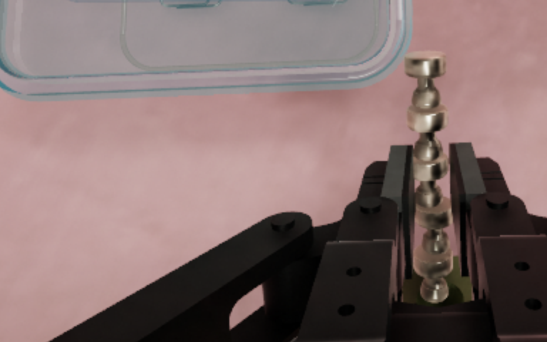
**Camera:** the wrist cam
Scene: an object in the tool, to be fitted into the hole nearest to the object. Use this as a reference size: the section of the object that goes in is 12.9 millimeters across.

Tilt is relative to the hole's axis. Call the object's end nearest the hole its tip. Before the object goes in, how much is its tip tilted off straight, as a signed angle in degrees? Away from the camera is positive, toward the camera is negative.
-12°
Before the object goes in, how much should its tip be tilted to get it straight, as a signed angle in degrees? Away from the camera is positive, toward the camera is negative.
+12°
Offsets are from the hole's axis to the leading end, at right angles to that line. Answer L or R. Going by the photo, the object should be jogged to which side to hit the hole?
R
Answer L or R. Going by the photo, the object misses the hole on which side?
L
